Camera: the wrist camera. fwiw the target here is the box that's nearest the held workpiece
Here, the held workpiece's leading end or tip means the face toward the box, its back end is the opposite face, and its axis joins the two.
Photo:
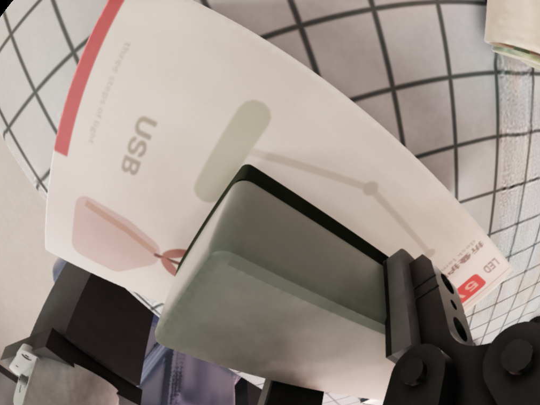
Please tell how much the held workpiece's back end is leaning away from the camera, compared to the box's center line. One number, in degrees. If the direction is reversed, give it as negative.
2

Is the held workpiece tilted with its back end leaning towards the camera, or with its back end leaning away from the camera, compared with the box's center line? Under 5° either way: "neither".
neither

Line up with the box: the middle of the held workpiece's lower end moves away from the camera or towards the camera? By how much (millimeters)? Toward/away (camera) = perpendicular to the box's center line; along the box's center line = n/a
Towards, 8.4 mm

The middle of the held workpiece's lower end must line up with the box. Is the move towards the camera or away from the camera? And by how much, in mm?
Towards, 8.4 mm

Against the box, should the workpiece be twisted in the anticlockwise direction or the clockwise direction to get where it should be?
anticlockwise

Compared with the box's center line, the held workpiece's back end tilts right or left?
Left

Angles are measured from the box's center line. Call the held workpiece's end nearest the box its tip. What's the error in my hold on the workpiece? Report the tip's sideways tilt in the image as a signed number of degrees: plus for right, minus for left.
8°
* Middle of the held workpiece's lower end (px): [343, 293]
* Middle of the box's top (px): [322, 267]
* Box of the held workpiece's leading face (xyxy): [177, 159, 461, 350]
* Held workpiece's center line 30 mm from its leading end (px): [352, 370]
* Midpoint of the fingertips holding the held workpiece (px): [351, 319]
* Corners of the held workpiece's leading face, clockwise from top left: [246, 159], [461, 309], [384, 350], [177, 265]
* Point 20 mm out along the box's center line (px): [333, 311]
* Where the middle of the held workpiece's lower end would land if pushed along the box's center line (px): [338, 278]
